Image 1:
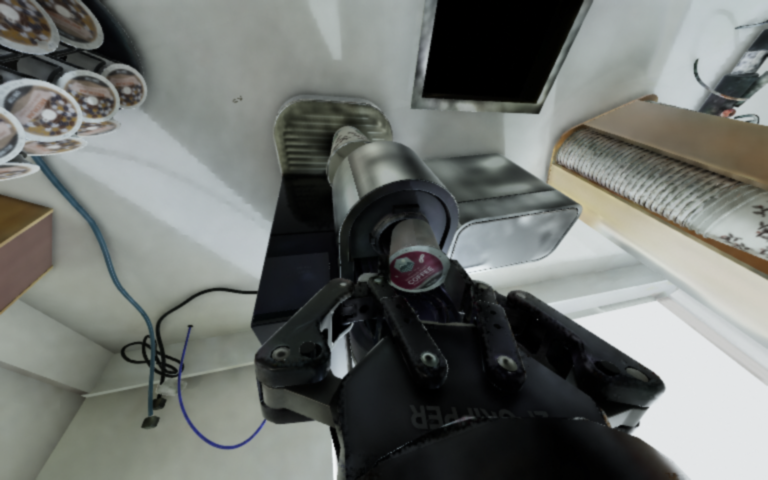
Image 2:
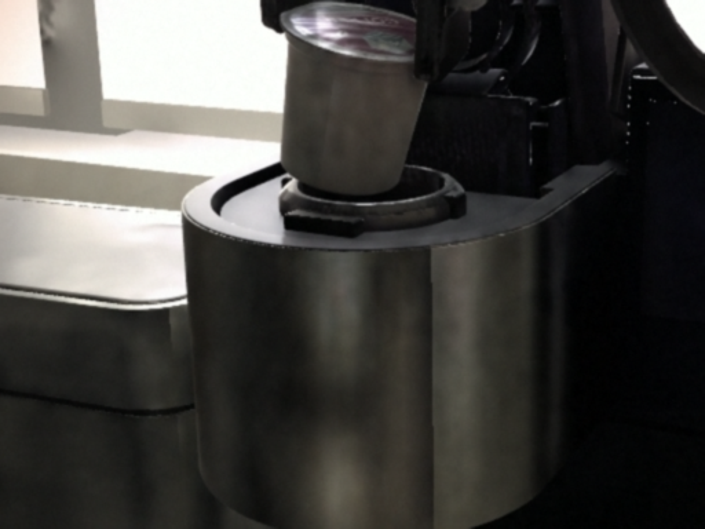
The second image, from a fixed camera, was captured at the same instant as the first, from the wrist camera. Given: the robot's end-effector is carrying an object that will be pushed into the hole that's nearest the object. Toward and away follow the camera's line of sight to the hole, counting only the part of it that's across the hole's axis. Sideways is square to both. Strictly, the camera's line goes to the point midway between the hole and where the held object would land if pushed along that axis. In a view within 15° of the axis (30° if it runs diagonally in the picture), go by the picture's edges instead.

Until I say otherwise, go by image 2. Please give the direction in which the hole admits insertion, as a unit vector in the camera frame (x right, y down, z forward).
[0.03, 0.95, 0.31]
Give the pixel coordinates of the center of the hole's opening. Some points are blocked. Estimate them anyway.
[371, 182]
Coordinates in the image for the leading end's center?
[339, 169]
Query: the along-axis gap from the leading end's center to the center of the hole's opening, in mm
6 mm
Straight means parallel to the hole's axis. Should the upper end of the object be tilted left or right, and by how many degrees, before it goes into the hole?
Left, 11 degrees
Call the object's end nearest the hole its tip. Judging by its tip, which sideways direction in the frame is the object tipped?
Left
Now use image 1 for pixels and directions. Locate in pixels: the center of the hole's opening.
[402, 238]
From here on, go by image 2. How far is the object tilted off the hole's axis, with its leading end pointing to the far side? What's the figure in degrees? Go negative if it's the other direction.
10
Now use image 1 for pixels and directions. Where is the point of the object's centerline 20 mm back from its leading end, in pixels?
[414, 249]
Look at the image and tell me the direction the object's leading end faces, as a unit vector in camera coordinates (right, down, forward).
[0.02, -0.61, 0.79]
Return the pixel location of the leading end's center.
[412, 235]
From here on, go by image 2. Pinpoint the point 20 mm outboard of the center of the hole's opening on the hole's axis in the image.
[369, 119]
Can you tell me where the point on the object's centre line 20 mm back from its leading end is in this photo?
[350, 108]
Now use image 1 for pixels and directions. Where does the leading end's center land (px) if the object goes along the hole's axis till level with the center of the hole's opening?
[410, 231]
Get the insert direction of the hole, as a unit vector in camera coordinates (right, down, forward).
[-0.23, -0.66, 0.72]
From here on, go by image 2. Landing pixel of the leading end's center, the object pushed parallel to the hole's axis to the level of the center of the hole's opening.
[340, 187]
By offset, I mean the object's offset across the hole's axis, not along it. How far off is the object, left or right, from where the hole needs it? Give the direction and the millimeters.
10 mm left
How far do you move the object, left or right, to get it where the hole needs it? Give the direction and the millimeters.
10 mm right
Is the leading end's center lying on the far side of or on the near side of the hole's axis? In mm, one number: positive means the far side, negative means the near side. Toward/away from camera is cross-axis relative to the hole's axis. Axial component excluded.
-4
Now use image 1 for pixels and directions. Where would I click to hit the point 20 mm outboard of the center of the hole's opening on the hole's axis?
[408, 253]
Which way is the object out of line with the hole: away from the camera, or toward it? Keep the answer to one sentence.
It is out of line toward the camera.
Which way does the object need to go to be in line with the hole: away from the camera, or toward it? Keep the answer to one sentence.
It needs to go away from the camera.
